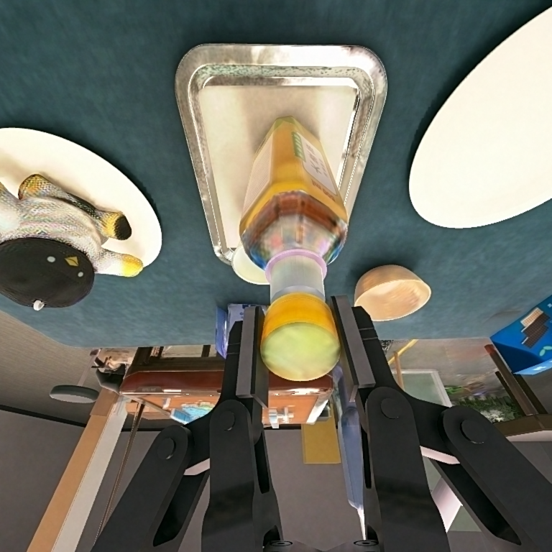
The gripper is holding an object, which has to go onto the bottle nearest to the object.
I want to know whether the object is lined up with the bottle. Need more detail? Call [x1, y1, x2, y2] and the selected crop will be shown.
[230, 240, 370, 380]
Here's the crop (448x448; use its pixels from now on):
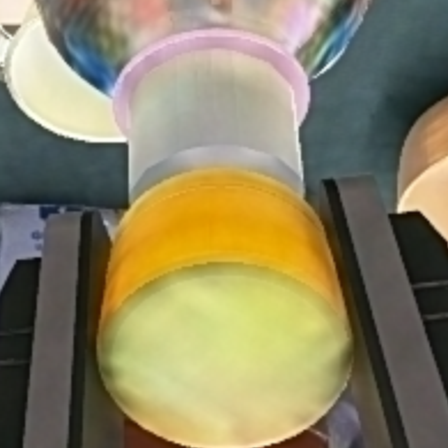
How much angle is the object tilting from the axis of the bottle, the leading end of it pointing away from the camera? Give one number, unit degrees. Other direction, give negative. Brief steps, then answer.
If it were straight, the object would be seen about 60° from end-on
It's seen about 37° from end-on
Its rear end leans 60 - 37 = 23° nearer to the camera, so its leading end points further from the camera
Answer: 23
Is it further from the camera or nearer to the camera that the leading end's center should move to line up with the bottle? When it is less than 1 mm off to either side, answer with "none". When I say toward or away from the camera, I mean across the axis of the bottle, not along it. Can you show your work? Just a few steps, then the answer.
Leading end at (219, 261), bottle at (216, 200)
Gap along the axis ≈ 9.4 mm
Pushed straight on, it lands at (214, 208)
Its miss has a component of 7.7 px further from the camera
Scale that way ≈ 3.63 px/mm
Offset = 7.7 / 3.63 = 2.1 mm
Answer: nearer
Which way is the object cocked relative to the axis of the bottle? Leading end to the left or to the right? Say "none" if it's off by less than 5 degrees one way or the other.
none
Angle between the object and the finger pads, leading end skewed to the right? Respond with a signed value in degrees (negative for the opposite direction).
1
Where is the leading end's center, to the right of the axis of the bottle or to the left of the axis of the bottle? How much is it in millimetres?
left, 0.3 mm
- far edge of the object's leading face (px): (225, 343)
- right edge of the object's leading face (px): (328, 254)
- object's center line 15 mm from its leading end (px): (223, 332)
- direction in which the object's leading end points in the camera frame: [0.05, -0.43, 0.90]
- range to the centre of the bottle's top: 11.0 cm
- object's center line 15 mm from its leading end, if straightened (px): (226, 360)
